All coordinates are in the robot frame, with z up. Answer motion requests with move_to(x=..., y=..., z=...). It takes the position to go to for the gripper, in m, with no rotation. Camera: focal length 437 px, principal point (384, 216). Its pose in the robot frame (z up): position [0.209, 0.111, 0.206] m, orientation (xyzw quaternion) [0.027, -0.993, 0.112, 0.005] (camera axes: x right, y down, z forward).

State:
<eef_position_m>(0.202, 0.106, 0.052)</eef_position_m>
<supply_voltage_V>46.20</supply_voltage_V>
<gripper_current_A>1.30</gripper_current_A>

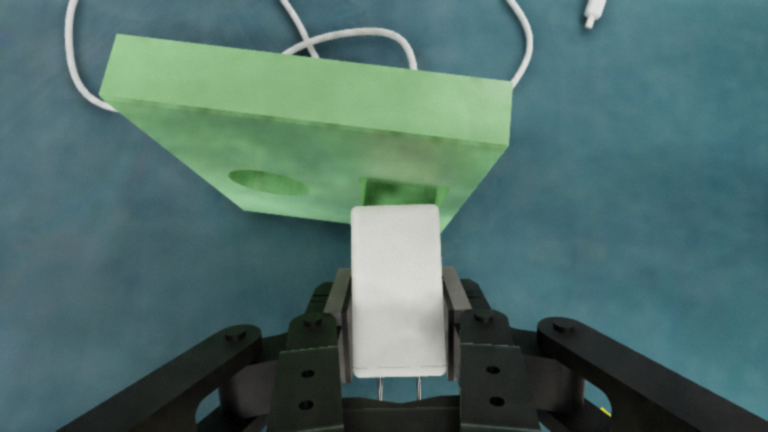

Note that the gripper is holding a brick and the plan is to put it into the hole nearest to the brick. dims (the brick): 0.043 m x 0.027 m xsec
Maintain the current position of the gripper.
move_to(x=0.202, y=0.106, z=0.052)
